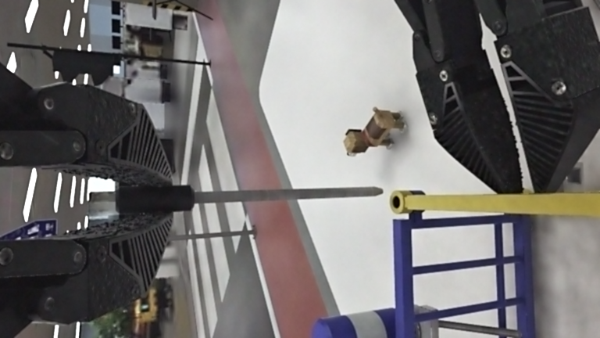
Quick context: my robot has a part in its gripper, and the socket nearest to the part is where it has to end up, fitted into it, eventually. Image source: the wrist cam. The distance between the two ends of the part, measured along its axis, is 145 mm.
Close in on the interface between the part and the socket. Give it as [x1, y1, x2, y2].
[330, 150, 430, 250]
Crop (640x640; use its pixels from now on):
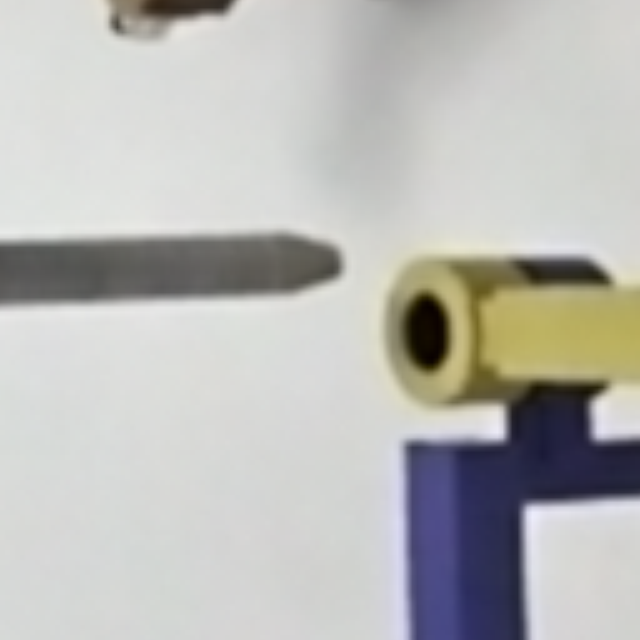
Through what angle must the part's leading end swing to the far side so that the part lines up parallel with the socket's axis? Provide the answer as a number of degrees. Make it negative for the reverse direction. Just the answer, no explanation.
1
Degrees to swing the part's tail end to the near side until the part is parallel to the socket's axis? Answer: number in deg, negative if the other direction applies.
1
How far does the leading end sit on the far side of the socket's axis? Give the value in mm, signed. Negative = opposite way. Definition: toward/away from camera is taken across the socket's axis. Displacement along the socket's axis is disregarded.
4.8
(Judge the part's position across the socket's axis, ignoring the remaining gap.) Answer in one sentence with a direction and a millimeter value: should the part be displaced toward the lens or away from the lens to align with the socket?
It should be displaced 4.8 mm toward the lens.
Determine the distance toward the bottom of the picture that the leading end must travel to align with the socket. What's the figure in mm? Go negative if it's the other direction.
6.7
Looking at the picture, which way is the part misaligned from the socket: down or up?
Up
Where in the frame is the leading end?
[333, 262]
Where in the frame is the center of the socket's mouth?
[426, 332]
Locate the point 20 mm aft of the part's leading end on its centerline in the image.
[145, 268]
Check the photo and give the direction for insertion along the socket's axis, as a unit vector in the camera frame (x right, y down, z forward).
[0.92, 0.00, 0.40]
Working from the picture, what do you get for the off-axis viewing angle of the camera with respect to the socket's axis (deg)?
54°
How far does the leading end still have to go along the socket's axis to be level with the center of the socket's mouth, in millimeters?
6.5 mm
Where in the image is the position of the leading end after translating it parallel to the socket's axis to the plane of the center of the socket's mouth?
[391, 261]
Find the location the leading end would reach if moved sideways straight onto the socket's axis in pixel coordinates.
[367, 334]
